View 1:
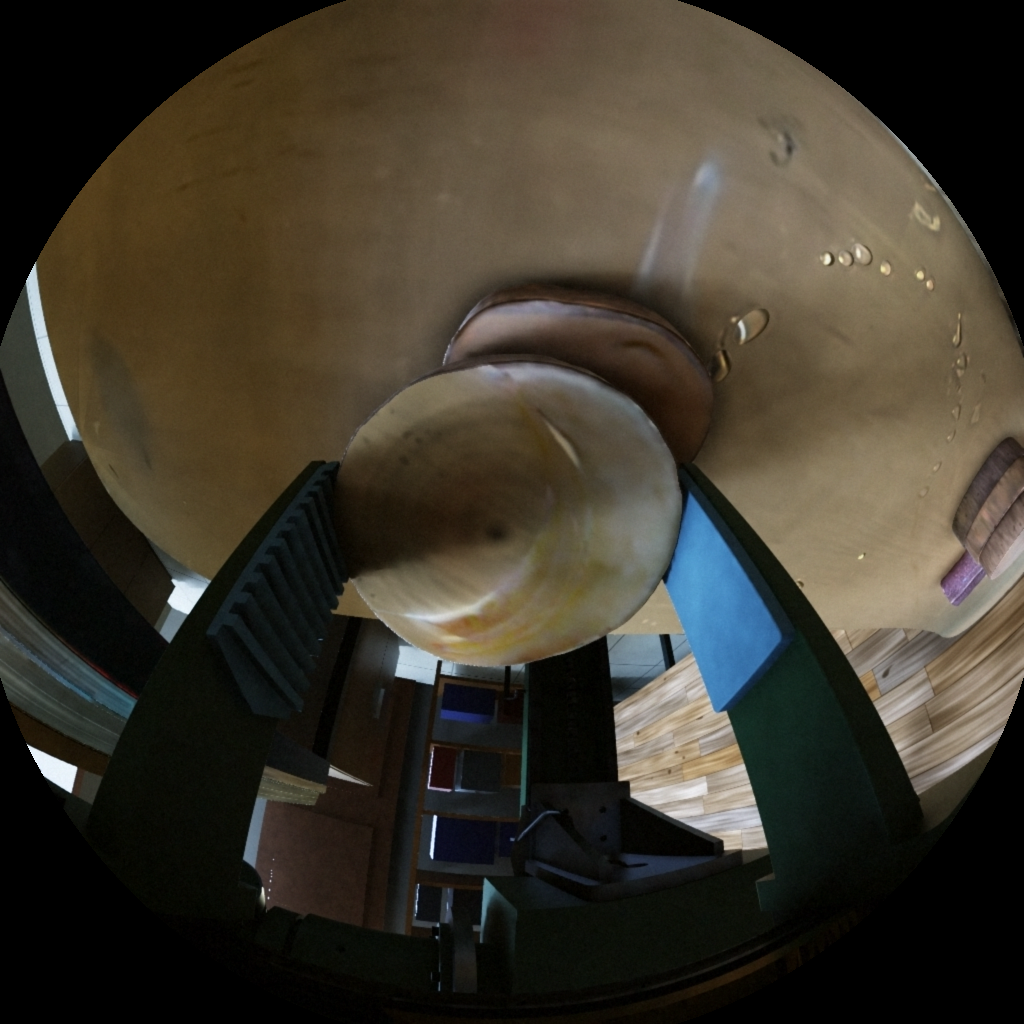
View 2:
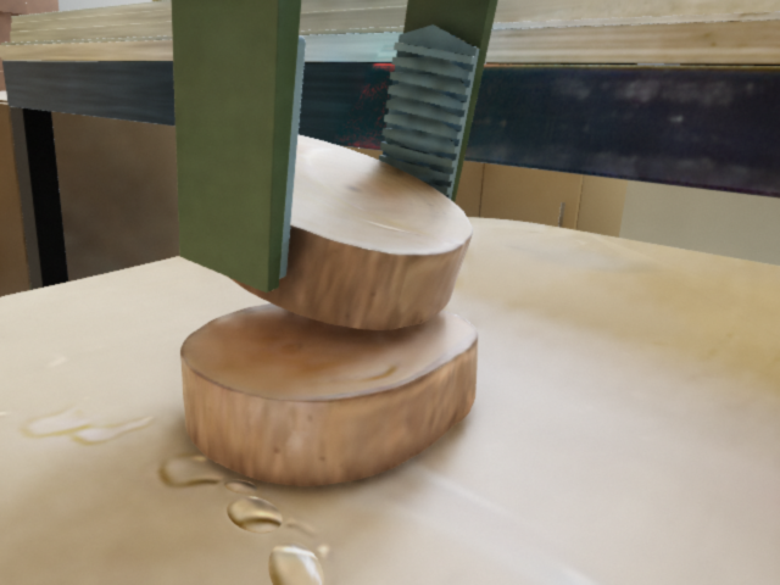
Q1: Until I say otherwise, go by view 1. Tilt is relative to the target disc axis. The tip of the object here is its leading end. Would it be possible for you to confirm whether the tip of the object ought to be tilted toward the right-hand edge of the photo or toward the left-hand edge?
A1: It ought to be tilted toward the right-hand edge.
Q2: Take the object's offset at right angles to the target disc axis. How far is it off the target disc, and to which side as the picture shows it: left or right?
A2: 19.3 mm to the left
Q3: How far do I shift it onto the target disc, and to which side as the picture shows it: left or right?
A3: 19.3 mm to the right
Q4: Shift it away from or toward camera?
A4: Toward
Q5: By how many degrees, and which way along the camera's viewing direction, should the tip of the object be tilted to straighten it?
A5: 18° toward the camera
